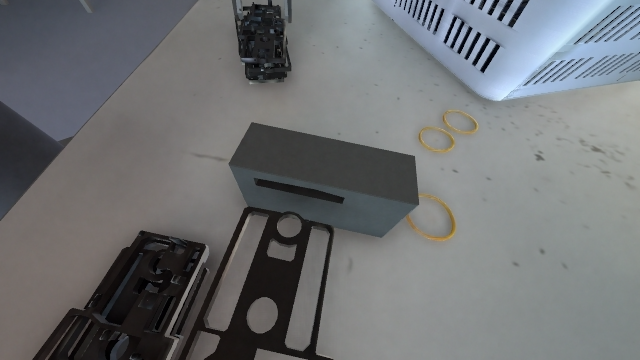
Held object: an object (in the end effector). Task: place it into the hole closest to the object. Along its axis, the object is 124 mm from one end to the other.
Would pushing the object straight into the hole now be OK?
Yes. It's lined up and straight, so push it straight in.
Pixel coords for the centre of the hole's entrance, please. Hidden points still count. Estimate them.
x=298, y=190
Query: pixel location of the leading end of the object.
x=291, y=212
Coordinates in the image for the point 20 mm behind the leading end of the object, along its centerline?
x=277, y=260
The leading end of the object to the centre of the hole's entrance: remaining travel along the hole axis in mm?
12 mm
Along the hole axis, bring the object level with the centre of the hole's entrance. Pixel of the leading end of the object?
x=298, y=190
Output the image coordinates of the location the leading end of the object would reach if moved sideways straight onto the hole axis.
x=292, y=213
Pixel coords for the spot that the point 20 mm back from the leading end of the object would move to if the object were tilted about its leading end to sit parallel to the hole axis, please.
x=277, y=261
